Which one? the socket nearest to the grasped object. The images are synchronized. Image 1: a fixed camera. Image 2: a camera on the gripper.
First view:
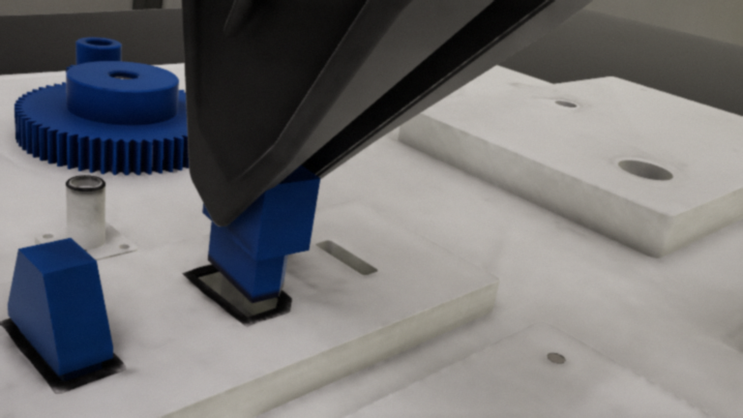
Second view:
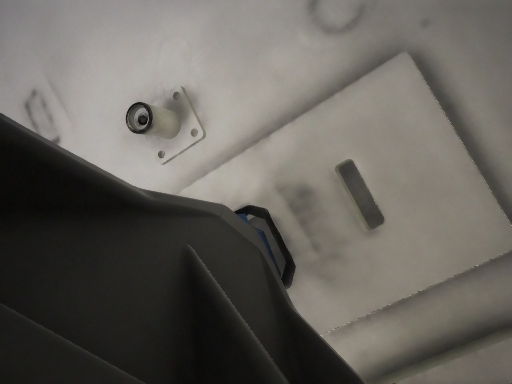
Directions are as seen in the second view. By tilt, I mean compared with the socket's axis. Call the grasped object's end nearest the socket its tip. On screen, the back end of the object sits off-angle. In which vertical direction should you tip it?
Up
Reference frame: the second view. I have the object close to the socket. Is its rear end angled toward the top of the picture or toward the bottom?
Bottom
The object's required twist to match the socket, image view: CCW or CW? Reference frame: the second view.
CCW
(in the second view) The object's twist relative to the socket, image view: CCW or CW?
CW
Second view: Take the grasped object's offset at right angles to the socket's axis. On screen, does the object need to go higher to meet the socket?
Yes
